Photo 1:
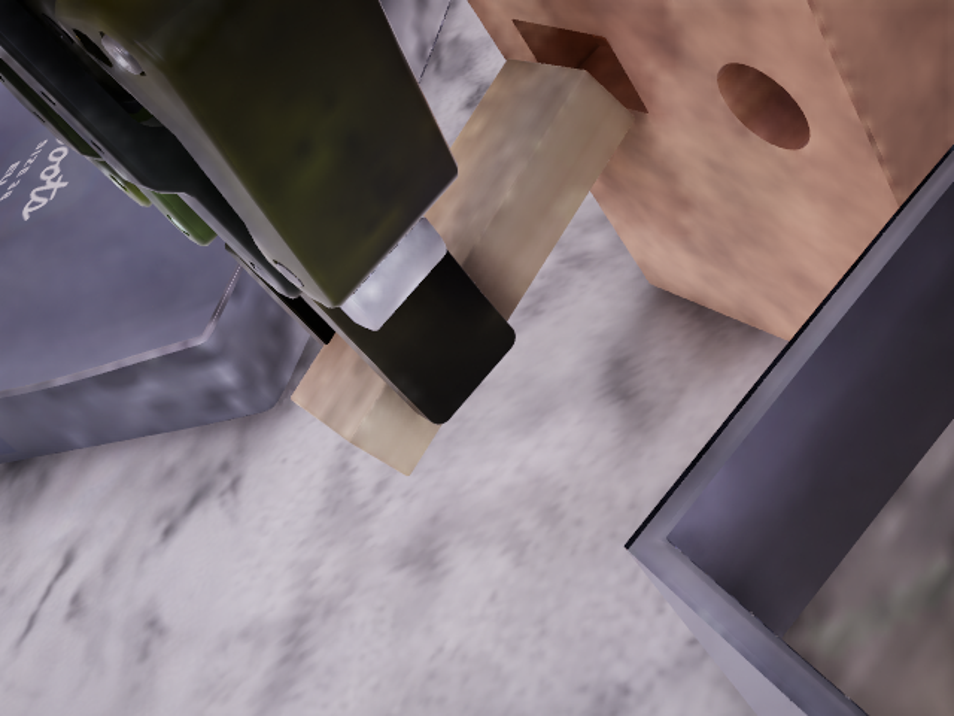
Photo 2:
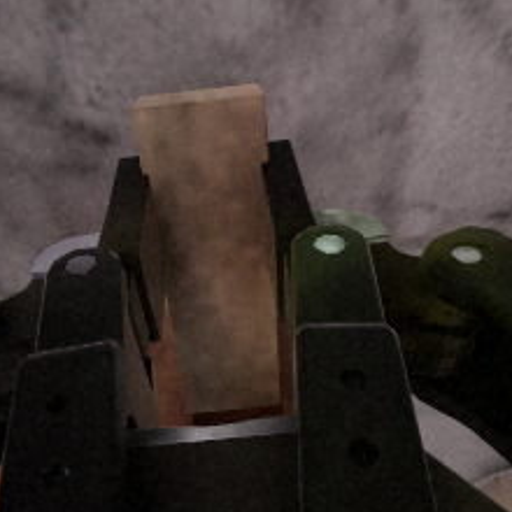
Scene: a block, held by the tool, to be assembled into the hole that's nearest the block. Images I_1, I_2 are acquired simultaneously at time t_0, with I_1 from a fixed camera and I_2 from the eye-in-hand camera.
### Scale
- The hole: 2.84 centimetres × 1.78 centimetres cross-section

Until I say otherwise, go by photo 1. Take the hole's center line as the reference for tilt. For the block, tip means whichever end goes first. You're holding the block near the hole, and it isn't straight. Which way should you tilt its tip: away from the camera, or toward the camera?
away
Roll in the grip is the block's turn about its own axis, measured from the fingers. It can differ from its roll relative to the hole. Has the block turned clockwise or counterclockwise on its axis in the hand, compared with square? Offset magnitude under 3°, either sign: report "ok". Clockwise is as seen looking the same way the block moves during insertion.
ok
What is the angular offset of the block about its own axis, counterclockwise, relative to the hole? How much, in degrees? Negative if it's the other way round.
+3.7
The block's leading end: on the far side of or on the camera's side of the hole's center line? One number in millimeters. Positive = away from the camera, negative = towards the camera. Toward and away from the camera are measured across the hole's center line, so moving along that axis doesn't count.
+0.5
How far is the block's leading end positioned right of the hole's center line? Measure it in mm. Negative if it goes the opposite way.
+1.7
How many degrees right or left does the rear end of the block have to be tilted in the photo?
11.3° left.
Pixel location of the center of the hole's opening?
(578, 65)
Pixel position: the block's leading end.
(570, 86)
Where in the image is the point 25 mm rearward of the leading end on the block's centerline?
(497, 201)
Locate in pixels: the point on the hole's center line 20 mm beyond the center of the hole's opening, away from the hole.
(505, 140)
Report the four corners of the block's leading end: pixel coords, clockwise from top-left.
(507, 57), (586, 68), (637, 117), (557, 102)
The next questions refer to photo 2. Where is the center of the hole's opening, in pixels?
(235, 406)
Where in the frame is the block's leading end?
(233, 393)
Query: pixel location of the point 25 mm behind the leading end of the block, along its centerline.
(224, 317)
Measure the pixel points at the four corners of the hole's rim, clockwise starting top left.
(188, 384), (283, 379), (287, 429), (184, 434)
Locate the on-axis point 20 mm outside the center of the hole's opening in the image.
(230, 359)
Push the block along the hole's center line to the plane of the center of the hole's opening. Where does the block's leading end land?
(234, 401)
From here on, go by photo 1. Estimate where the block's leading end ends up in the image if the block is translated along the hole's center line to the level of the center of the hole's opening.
(584, 72)
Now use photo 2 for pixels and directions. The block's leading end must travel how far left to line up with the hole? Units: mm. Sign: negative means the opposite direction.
-0.3
